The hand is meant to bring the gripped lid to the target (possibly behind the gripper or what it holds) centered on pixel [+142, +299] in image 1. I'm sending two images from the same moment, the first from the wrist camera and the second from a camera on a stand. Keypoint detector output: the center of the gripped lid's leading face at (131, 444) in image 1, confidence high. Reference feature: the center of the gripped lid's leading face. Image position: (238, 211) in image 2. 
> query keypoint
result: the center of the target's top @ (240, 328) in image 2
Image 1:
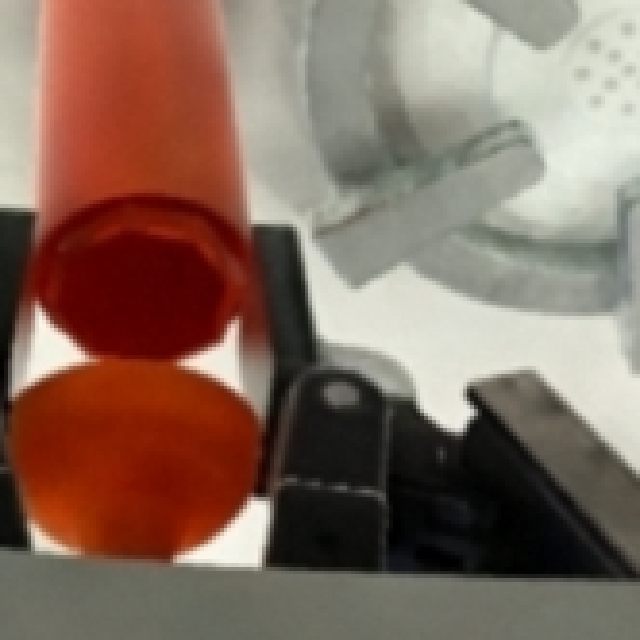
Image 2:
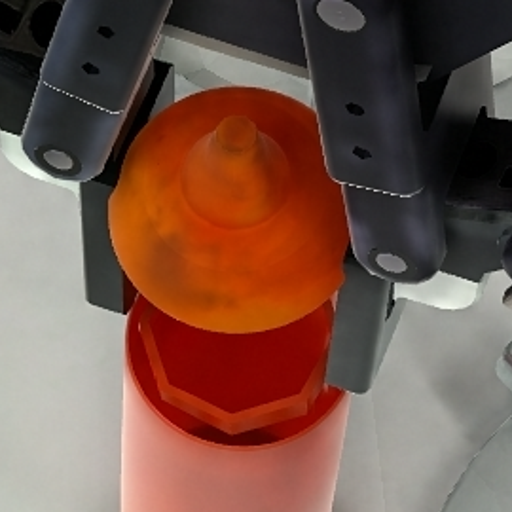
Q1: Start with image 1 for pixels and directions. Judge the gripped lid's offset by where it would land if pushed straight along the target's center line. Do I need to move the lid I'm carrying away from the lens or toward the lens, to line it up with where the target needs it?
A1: I need to move it away from the lens.

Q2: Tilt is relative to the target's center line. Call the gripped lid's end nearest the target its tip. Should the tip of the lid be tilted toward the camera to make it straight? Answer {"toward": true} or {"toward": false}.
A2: {"toward": false}

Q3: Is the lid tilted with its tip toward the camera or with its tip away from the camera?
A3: It's tilted 4° with its tip toward the camera.
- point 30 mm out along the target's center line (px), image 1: (133, 446)
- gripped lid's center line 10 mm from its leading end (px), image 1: (127, 506)
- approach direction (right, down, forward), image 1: [0.03, -0.61, 0.80]
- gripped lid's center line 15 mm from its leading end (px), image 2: (232, 170)
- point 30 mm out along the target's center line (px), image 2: (233, 241)
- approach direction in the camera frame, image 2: [0.07, 0.36, 0.93]
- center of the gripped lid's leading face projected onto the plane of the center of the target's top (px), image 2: (245, 308)
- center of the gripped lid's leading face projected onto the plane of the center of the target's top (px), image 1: (141, 283)

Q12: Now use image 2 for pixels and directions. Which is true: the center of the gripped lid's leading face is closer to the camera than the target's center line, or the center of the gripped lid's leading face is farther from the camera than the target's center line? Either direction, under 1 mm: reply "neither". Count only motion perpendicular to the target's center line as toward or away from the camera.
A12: farther

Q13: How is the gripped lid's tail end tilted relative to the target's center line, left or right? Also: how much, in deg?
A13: 1° left
